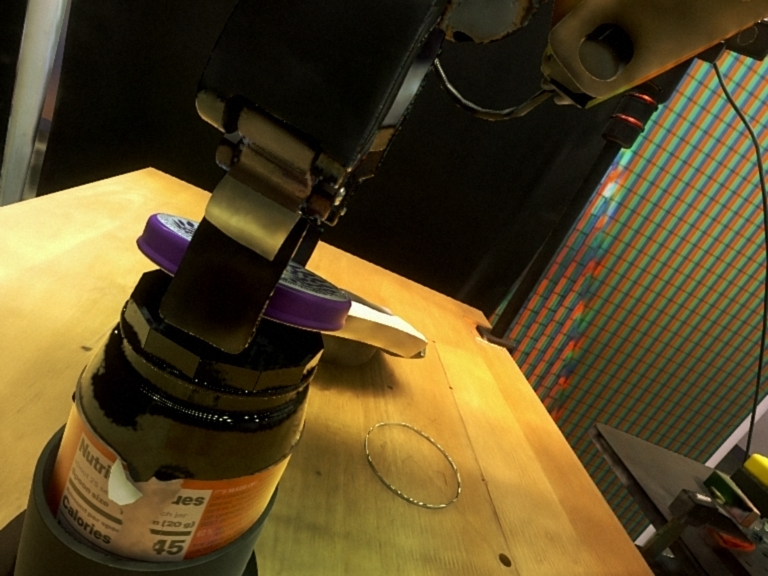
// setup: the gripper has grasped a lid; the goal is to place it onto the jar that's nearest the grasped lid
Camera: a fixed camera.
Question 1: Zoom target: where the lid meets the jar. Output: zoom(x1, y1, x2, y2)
zoom(30, 190, 370, 530)
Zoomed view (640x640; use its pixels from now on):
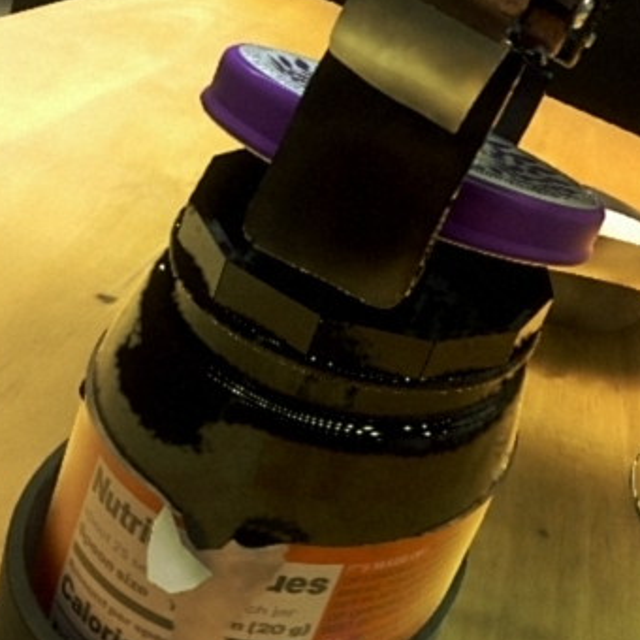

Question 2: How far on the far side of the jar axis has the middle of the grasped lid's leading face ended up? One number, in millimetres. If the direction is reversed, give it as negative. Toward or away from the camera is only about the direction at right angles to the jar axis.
+2.8

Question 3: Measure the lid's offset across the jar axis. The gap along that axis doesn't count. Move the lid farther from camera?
No

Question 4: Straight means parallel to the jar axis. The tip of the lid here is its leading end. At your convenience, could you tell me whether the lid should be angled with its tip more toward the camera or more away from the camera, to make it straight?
Away

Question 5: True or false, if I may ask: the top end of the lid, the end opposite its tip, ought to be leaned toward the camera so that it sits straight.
True

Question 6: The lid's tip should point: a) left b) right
b

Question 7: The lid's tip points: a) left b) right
a

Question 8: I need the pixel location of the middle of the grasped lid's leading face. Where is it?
(410, 177)

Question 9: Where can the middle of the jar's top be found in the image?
(389, 227)

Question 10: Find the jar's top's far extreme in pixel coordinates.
(415, 162)

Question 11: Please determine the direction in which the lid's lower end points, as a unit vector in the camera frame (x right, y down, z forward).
[-0.43, 0.90, 0.07]

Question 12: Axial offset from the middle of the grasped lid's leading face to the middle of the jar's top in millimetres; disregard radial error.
8.7 mm

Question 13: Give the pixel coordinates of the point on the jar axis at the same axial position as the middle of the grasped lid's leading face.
(407, 183)
